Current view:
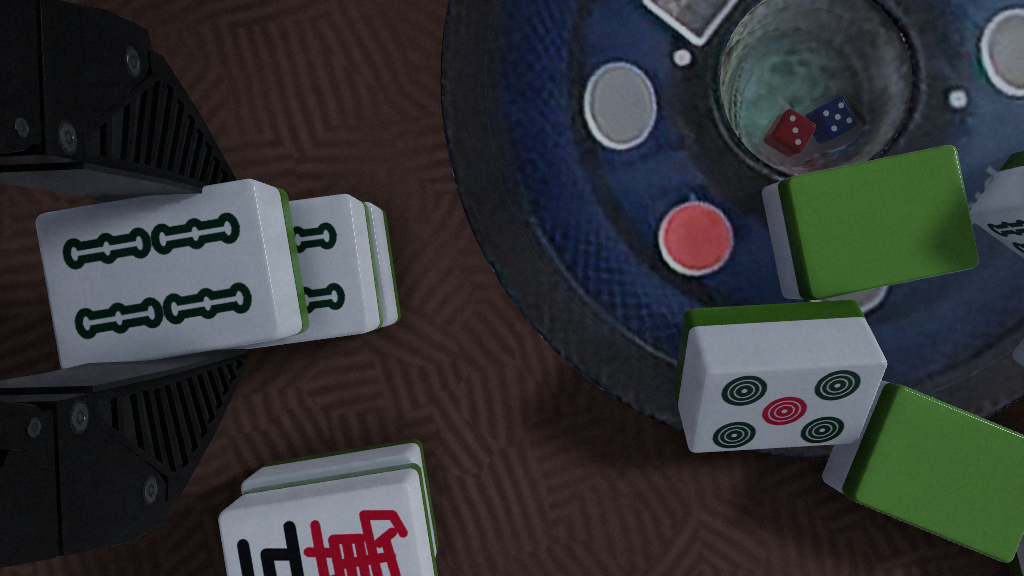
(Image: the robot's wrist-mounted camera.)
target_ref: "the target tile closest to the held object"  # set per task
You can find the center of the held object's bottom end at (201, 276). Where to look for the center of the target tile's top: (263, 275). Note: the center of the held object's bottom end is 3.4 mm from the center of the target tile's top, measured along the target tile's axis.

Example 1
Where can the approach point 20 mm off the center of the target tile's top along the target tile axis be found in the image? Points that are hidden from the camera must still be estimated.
(237, 274)

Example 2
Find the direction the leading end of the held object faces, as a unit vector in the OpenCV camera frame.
[0.01, -0.02, 1.00]

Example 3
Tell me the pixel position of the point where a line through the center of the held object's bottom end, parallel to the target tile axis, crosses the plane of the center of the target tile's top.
(206, 276)

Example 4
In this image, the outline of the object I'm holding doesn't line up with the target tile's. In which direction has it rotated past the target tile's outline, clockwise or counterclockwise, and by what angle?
Counterclockwise, 2°.

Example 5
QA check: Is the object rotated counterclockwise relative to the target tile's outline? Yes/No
Yes

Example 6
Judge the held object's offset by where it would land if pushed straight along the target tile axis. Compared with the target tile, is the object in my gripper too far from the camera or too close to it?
It's too far from the camera.

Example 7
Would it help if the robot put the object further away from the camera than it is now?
No
